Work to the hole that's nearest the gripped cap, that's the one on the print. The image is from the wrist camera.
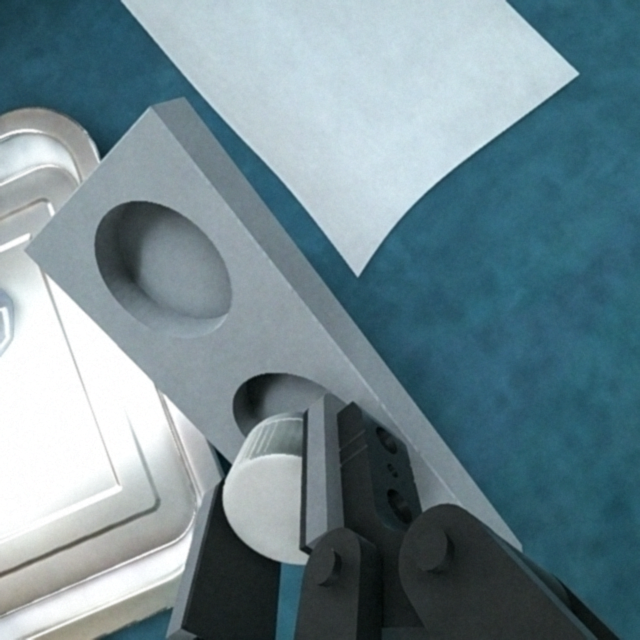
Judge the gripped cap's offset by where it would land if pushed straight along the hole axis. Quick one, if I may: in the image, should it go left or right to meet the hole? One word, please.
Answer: left
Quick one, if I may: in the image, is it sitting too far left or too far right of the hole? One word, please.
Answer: right
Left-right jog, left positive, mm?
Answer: 6.8 mm
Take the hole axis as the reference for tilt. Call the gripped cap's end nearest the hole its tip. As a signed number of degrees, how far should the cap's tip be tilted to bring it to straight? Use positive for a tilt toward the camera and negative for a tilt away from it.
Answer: +15°
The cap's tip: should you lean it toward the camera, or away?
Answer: toward
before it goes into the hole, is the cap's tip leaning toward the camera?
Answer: no
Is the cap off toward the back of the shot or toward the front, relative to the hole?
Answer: Toward the front
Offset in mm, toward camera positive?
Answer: 4.1 mm
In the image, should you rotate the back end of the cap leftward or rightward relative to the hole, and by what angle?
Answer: Leftward, 2°
